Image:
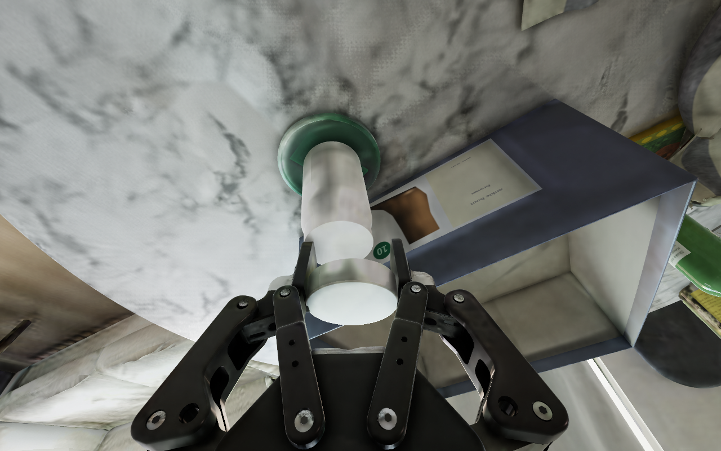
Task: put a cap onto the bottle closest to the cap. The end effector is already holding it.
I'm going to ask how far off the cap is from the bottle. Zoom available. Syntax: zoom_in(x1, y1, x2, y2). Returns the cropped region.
zoom_in(260, 160, 420, 320)
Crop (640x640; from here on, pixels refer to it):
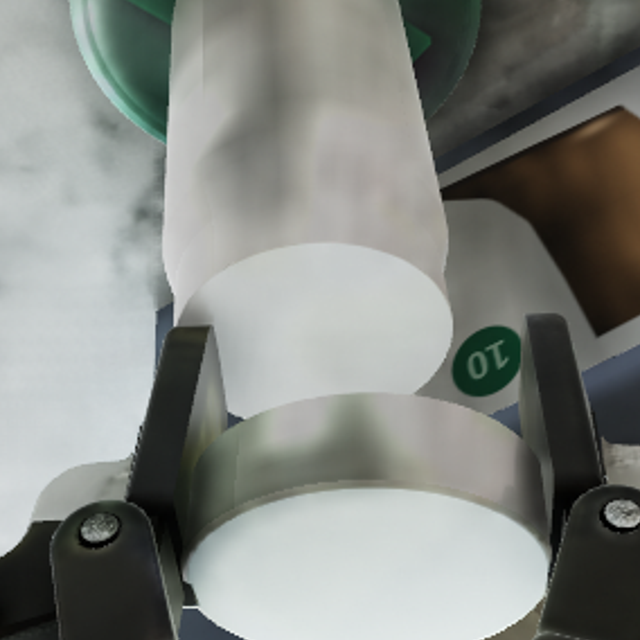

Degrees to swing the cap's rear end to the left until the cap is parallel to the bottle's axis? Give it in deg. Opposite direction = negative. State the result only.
-5

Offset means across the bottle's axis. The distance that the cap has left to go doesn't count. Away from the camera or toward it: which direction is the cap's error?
Away from the camera.

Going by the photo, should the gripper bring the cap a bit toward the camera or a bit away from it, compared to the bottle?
A bit toward the camera, 2.0 mm.

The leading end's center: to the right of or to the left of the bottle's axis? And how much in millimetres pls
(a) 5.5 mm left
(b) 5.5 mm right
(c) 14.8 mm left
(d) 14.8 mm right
b

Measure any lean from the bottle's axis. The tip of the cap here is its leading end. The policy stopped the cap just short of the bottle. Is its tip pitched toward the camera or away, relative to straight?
Its tip is pitched toward the camera.

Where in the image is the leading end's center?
(368, 496)

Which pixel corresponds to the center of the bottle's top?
(315, 342)

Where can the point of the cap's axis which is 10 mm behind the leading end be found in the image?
(368, 561)

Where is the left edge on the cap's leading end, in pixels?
(191, 501)

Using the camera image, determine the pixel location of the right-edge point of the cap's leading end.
(544, 491)

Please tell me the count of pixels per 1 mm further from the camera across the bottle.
4.2

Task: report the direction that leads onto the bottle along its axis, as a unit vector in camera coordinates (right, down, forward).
[-0.12, -0.70, 0.70]

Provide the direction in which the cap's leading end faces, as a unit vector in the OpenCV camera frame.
[-0.02, -0.73, 0.68]

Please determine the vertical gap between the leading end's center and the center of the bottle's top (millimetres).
27.7

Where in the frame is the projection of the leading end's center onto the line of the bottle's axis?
(328, 493)

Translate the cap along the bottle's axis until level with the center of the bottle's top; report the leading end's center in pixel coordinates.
(351, 347)

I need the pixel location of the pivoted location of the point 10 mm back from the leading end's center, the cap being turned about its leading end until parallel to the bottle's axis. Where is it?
(375, 559)

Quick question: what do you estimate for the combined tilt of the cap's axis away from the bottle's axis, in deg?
6
